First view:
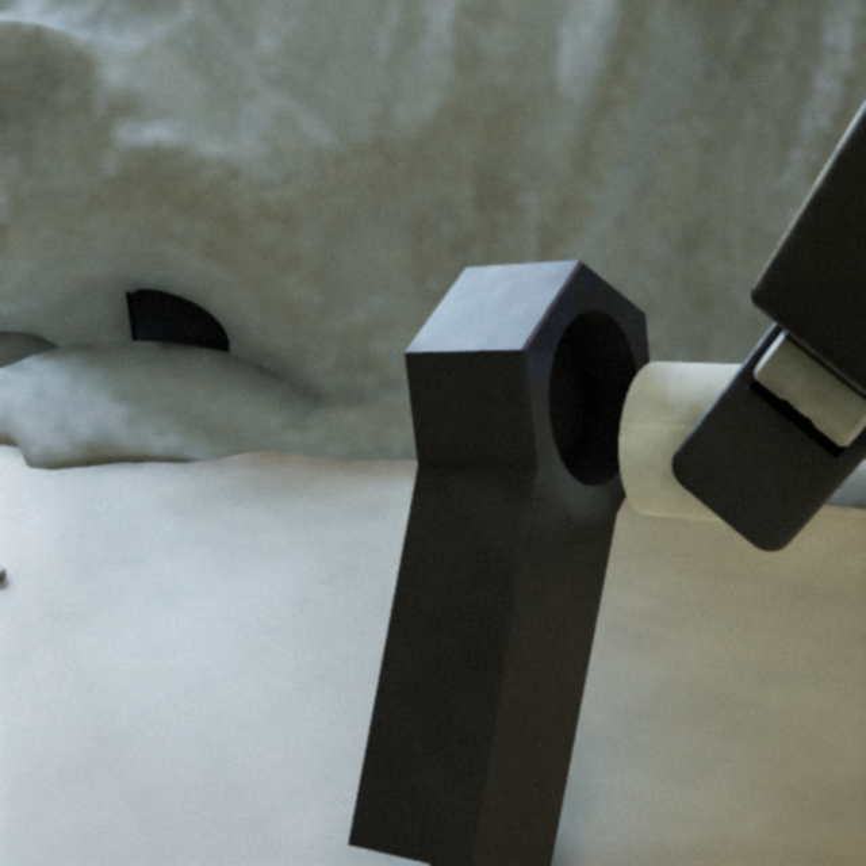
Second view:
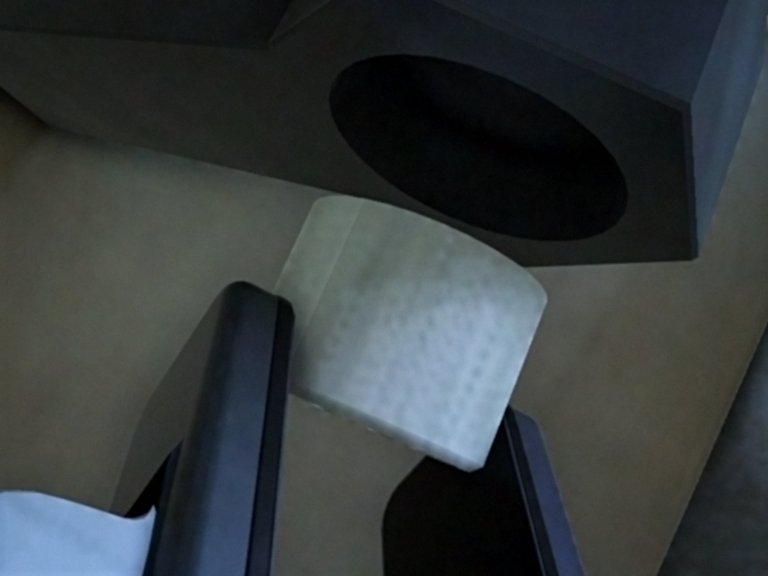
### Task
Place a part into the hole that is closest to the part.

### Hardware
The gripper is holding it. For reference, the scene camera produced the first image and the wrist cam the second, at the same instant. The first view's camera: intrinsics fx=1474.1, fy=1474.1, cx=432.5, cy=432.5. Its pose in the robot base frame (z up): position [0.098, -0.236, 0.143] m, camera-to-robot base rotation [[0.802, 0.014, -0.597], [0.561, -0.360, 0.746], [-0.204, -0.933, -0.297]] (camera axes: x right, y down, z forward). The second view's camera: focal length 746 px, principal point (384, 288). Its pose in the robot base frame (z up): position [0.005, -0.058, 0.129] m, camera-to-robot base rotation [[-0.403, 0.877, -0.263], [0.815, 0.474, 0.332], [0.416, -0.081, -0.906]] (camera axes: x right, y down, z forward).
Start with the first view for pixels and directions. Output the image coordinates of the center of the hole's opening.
(595, 398)
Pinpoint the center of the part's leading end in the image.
(652, 438)
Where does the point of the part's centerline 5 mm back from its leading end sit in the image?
(679, 440)
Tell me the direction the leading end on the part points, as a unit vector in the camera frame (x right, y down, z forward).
[-0.84, -0.06, 0.54]
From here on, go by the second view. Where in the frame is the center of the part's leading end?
(427, 257)
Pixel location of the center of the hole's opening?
(471, 161)
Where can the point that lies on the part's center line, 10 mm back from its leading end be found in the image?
(389, 345)
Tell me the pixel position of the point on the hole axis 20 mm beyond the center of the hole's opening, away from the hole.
(386, 350)
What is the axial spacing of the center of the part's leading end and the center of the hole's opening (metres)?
0.0075
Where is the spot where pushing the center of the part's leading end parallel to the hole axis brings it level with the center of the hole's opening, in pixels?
(454, 196)
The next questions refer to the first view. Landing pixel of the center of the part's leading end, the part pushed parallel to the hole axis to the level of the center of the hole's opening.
(613, 437)
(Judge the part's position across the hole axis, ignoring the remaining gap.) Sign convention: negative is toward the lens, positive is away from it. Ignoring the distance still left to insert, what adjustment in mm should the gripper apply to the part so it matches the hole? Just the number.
-6.2
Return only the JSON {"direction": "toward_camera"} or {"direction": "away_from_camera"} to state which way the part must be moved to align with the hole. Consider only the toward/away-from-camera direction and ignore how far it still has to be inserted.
{"direction": "toward_camera"}
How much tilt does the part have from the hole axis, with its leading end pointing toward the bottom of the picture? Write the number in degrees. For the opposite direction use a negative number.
-3
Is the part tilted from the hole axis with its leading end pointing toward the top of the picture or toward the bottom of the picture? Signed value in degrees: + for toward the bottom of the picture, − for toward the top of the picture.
-3
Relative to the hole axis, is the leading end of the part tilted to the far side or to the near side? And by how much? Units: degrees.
4° to the near side
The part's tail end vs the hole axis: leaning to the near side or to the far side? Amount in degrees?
4° to the far side
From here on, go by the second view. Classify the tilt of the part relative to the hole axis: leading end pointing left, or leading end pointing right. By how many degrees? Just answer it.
1° left
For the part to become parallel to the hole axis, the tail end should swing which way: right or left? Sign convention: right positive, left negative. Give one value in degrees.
-1
